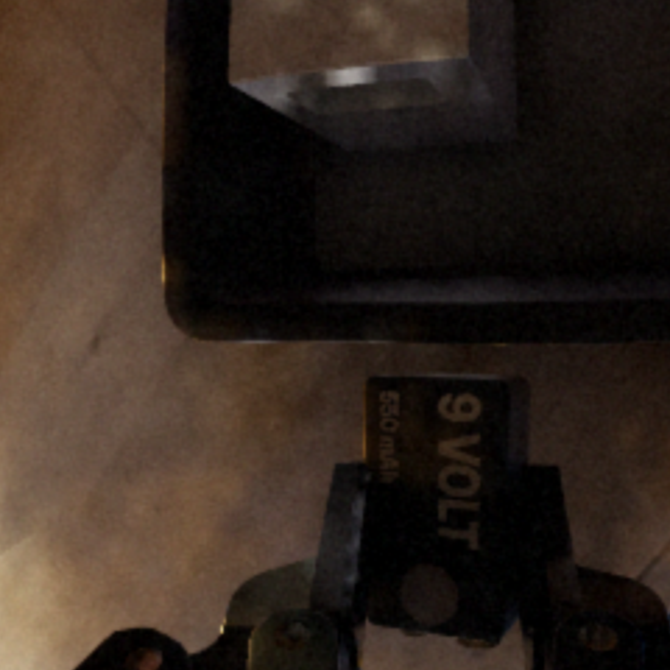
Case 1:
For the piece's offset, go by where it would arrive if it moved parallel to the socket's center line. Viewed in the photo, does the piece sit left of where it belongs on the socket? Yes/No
No

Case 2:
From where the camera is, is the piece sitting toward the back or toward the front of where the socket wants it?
front

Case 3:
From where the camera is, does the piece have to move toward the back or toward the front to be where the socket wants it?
back
